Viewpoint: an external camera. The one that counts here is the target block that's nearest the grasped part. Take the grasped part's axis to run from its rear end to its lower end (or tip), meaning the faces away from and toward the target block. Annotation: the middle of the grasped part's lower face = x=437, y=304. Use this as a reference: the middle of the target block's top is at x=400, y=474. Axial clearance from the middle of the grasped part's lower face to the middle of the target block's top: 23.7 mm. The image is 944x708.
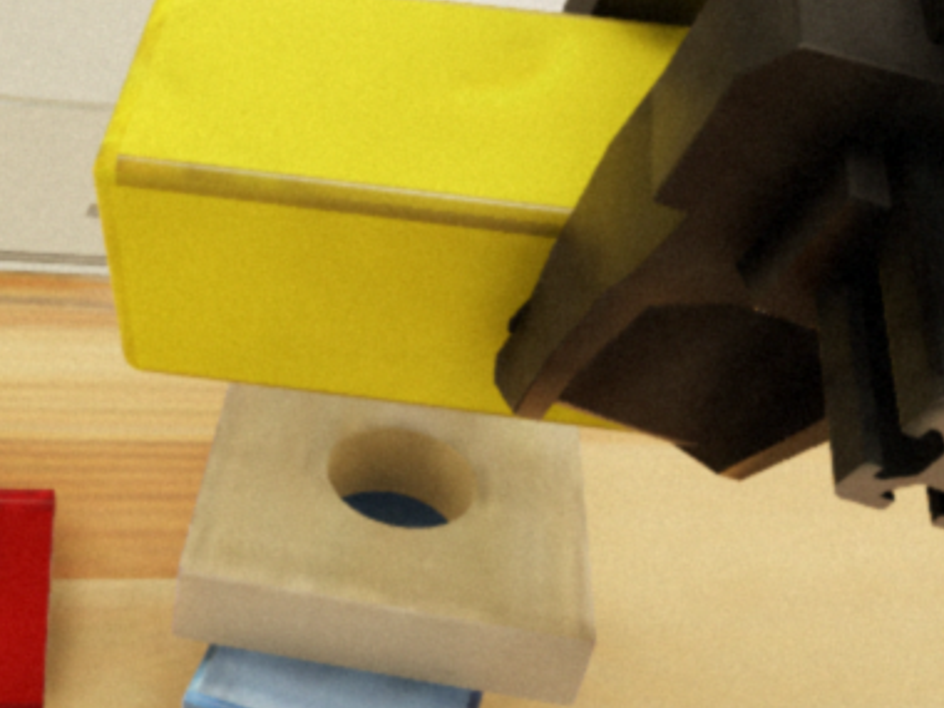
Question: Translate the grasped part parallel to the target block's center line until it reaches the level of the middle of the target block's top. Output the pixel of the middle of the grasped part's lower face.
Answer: x=399, y=476
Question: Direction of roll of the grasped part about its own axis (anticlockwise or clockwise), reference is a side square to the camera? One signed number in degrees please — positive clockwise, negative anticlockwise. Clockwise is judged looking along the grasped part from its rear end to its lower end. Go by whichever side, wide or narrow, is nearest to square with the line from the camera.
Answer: 1
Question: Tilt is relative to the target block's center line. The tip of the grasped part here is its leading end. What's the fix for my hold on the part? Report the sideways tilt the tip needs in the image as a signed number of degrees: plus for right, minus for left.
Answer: -4°
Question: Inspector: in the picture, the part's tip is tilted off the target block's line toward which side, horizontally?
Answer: Right
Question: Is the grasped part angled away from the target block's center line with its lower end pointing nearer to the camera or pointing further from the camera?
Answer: further
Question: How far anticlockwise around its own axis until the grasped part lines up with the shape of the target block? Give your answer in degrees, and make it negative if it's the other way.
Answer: 1
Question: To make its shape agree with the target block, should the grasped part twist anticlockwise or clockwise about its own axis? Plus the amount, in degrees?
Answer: anticlockwise, 1°
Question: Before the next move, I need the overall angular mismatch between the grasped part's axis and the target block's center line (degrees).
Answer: 19°
